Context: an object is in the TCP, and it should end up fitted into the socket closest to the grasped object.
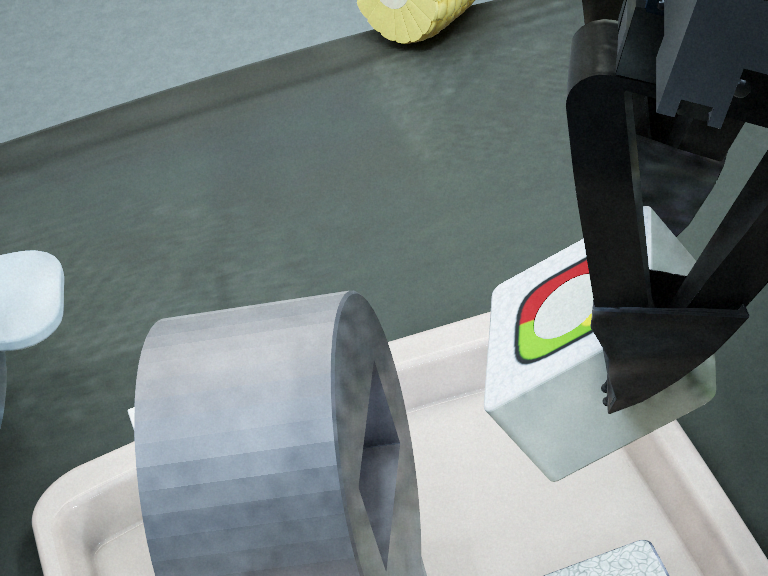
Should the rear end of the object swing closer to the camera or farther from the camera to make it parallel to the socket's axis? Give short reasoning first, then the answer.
If it were straight, the object would be seen about 81° from end-on
It's seen about 67° from end-on
Its rear end leans 81 - 67 = 14° closer to the camera, so its leading end points farther from the camera
Answer: farther

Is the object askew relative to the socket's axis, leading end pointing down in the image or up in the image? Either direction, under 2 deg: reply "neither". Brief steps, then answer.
Leading end at x=519, y=386
10 mm back along its center line: x=562, y=362
If it were straight, that would be at x=571, y=378
The difference has a component of 16.8 px up in the image
At about 5.35 px/mm, that's 16.8 / 5.35 = 3.1 mm
Its rear end leans asin(3.1 / 10) = 18° that way, so its leading end points down in the image
Answer: down

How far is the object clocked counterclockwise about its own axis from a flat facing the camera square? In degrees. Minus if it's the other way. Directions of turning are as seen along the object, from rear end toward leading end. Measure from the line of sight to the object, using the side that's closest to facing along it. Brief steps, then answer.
Across its leading end, its midline runs from x=485, y=349 to x=551, y=421
Square to the camera, that would run from x=492, y=336 to x=545, y=435
So it's rolled about 33° counterclockwise
Answer: 33

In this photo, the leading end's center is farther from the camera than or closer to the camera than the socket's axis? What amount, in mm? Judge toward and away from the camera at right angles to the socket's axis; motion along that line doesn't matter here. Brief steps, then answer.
Leading end at x=519, y=386, socket at x=380, y=464
Gap along the axis ≈ 32.1 mm
Pushed straight in, it lands at x=354, y=409
Its miss has a component of 18.1 px closer to the camera
Scale that way ≈ 1.11 px/mm
Offset = 18.1 / 1.11 = 16.3 mm
Answer: 16.3 mm closer

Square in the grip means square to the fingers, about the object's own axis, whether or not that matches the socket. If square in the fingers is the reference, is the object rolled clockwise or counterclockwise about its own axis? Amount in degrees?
1 deg counterclockwise

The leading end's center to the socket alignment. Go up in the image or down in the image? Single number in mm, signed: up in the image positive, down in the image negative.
-11.2

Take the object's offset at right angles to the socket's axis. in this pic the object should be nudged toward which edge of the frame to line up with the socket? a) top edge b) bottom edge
b

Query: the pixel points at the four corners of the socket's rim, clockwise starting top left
x=373, y=359, x=400, y=443, x=386, y=573, x=358, y=487

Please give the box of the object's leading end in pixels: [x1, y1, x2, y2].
[481, 289, 554, 486]

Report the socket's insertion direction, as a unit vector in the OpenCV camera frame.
[-0.97, 0.15, 0.20]

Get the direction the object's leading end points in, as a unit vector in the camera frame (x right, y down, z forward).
[-0.79, 0.45, 0.41]

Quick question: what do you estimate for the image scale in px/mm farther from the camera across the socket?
1.1

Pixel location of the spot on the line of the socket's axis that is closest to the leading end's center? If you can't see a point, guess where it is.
x=540, y=442

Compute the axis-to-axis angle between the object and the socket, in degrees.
24
